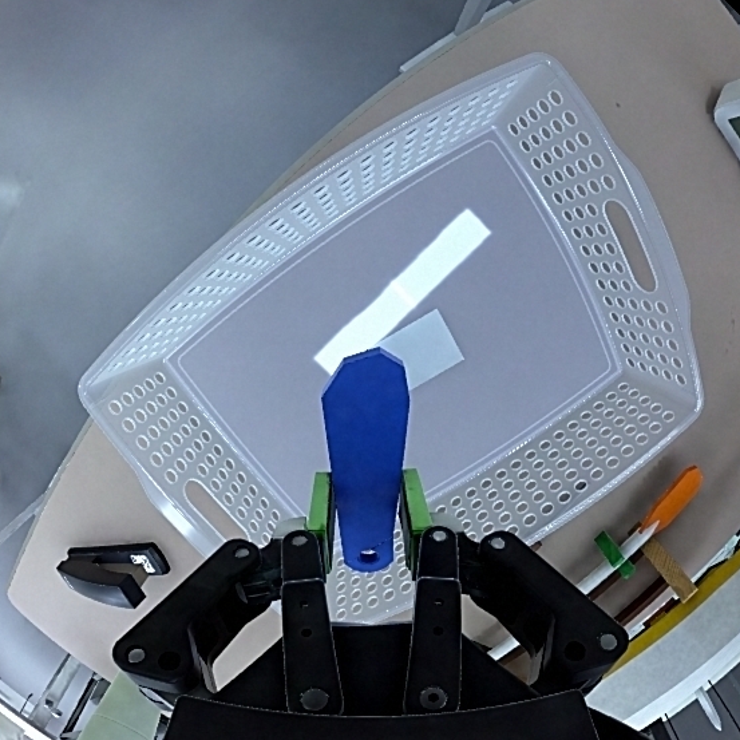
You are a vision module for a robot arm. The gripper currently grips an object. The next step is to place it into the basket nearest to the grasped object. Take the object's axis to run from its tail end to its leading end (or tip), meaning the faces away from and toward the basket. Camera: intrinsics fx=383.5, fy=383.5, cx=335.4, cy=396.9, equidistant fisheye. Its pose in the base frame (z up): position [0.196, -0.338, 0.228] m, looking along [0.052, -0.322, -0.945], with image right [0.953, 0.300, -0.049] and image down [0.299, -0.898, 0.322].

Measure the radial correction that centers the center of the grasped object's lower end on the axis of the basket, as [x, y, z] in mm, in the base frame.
[16.0, 36.5, 0.0]
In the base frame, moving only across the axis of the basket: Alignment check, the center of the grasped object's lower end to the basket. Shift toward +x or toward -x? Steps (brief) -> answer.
Move to the right ≈ 34.0 mm, along [0.82, 0.57, 0.00]
Move further from the camera ≈ -20.8 mm, along [0.57, -0.82, 0.00]
x: 34.0 × 0.82 + -20.8 × 0.57 = 16.0 mm
Answer: +x
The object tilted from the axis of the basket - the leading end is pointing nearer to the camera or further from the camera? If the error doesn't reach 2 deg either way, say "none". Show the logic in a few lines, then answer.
If it were straight, the object would be seen about 31° from end-on
It's seen about 37° from end-on
Its tail end leans 37 - 31 = 6° further from the camera, so its leading end points nearer to the camera
Answer: nearer
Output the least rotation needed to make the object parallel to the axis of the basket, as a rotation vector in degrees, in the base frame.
[-6, -3, 0]
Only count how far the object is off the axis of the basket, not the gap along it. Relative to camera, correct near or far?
Near
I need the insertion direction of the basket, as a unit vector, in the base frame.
[0.00, 0.00, -1.00]
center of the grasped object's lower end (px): (371, 475)
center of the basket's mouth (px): (434, 400)
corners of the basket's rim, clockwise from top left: (83, 390), (546, 58), (699, 408), (319, 636)
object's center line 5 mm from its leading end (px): (371, 483)
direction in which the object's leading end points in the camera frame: [0.03, -0.43, 0.90]
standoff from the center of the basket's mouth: 11.7 mm
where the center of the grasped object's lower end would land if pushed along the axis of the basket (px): (370, 462)
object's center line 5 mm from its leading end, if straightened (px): (371, 481)
